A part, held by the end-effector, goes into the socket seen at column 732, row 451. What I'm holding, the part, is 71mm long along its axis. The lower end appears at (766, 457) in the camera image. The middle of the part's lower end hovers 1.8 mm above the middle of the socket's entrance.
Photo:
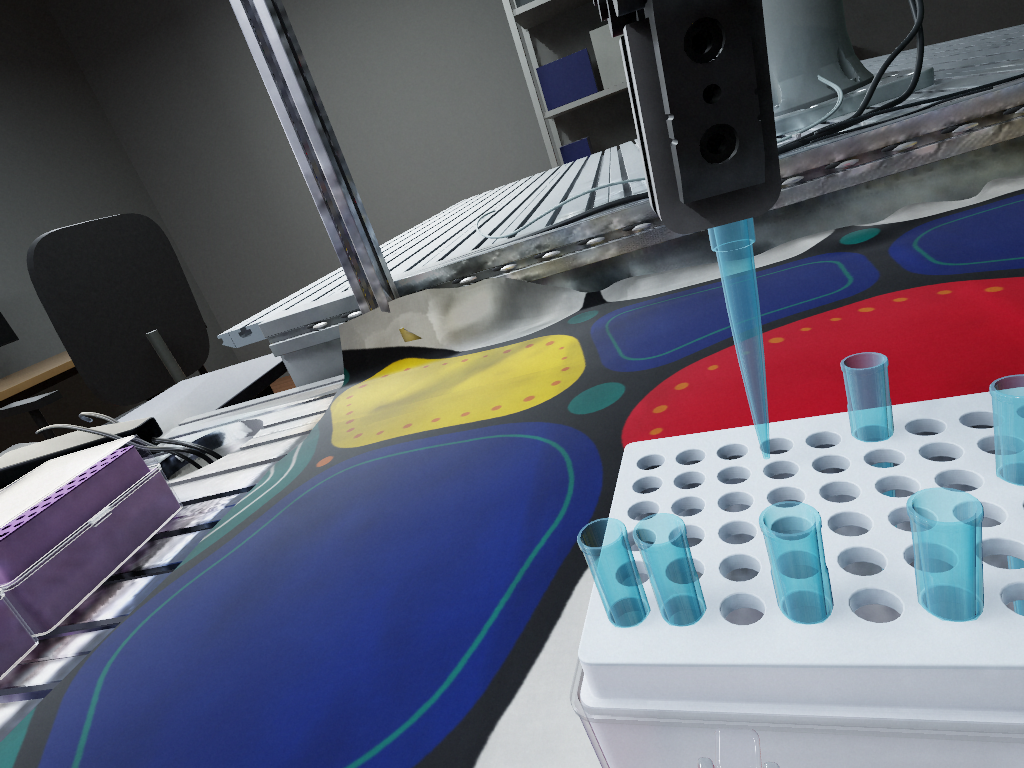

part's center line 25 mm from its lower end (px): (752, 363)
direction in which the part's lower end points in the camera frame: [0.28, 0.89, 0.35]
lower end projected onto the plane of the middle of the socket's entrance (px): (768, 464)
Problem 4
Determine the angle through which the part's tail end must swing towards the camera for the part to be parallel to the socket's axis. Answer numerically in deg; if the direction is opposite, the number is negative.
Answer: 1
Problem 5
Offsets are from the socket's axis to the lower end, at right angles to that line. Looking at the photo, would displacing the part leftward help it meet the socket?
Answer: Yes
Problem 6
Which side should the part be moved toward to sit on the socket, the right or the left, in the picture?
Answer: left
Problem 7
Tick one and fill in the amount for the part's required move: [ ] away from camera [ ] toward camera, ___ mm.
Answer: Away from camera, 8.2 mm
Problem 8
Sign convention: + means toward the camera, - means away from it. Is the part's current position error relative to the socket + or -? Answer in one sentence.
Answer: The error is +.
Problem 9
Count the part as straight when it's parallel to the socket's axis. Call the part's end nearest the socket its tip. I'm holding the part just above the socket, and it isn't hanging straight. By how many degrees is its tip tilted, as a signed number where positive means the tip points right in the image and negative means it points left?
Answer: -2°
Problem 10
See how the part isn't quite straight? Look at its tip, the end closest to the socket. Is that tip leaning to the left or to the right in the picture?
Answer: Left
